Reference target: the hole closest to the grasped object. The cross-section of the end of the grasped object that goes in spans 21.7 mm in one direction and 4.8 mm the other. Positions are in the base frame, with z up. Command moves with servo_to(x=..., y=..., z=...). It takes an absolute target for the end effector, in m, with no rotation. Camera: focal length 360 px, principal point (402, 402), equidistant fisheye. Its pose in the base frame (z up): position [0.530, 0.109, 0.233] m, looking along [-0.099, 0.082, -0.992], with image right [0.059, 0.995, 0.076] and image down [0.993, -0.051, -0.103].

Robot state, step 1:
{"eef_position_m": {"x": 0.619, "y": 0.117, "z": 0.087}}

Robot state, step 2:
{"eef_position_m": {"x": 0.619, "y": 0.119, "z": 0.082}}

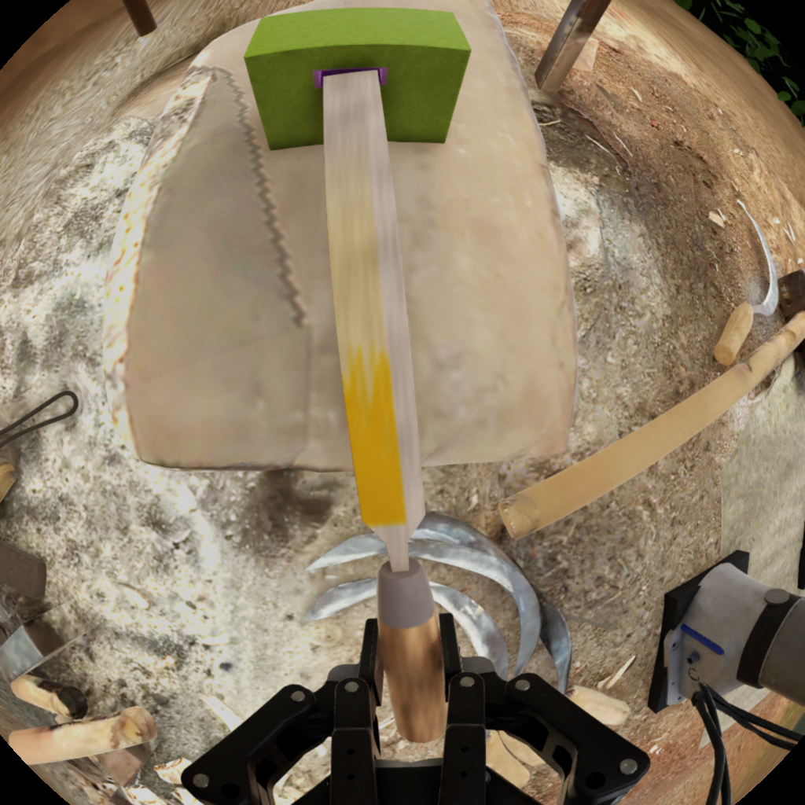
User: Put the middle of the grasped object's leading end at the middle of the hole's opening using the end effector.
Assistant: servo_to(x=0.613, y=0.119, z=0.078)

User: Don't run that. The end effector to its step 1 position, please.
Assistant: servo_to(x=0.619, y=0.117, z=0.087)
